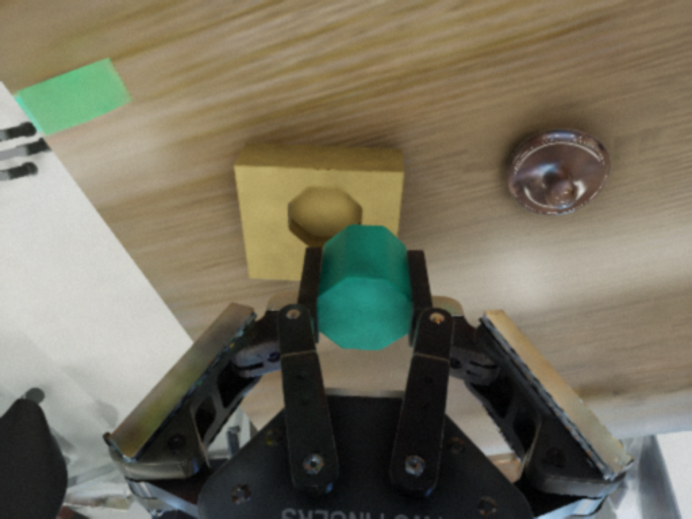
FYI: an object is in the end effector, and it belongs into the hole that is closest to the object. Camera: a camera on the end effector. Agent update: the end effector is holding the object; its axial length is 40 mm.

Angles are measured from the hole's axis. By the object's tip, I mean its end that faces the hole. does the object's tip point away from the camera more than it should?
yes
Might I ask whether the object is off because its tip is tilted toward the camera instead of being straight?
No
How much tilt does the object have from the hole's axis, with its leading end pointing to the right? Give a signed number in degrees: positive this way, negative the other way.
0
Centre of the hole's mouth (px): (324,218)
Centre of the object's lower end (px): (364,259)
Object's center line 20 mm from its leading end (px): (364,285)
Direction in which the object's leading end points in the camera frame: [0.04, -0.56, 0.83]
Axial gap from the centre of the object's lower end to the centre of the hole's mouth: 34 mm
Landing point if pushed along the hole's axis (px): (365,220)
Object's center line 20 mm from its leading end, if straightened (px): (363,287)
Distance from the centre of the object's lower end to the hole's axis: 21 mm
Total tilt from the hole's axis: 3°
